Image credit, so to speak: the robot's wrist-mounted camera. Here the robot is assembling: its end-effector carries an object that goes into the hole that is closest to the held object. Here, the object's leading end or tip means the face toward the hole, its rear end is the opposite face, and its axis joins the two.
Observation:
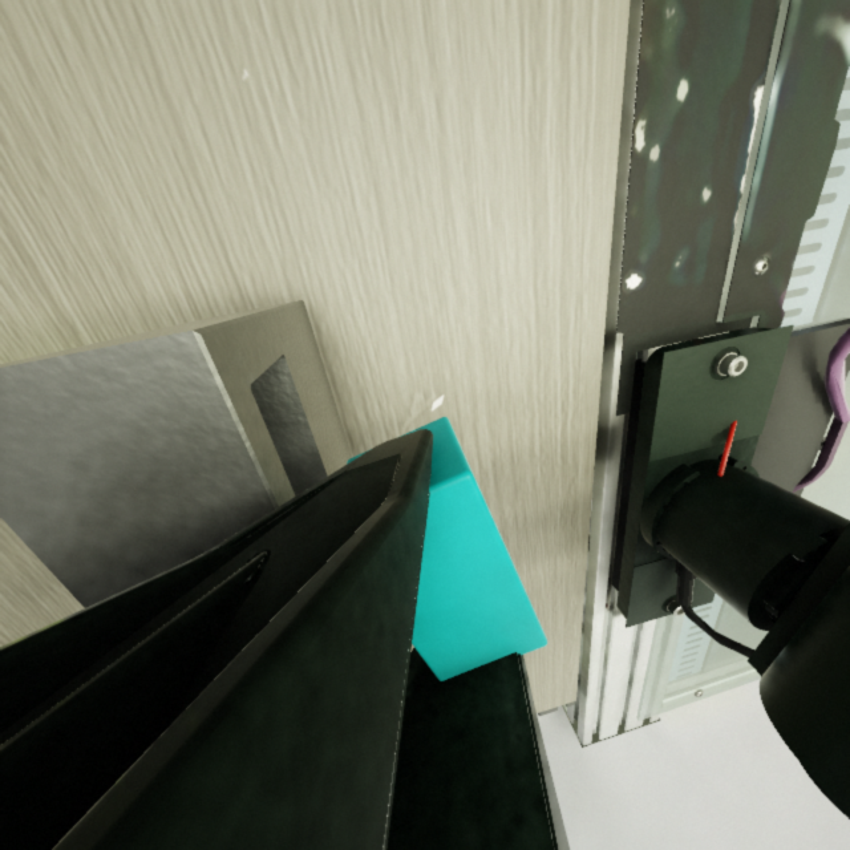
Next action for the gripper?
Swing the object's rear end 8.4° toward the bottom of the picture and 12.1° away from the viewer, pivoting on its leading end. Move the object 28.8 mm toward the top of the picture and 5.0 mm away from the viewer. Then push it straight in.
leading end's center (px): [392, 570]
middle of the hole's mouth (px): [308, 468]
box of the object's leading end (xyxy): [326, 458, 442, 687]
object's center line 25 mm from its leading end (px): [492, 529]
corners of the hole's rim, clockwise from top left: [249, 385], [283, 353], [340, 513], [335, 590]
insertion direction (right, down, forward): [-0.97, 0.23, -0.10]
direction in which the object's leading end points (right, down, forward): [-0.91, 0.41, 0.08]
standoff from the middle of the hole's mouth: 16.1 mm
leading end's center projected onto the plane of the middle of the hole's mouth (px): [323, 589]
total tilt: 14.7°
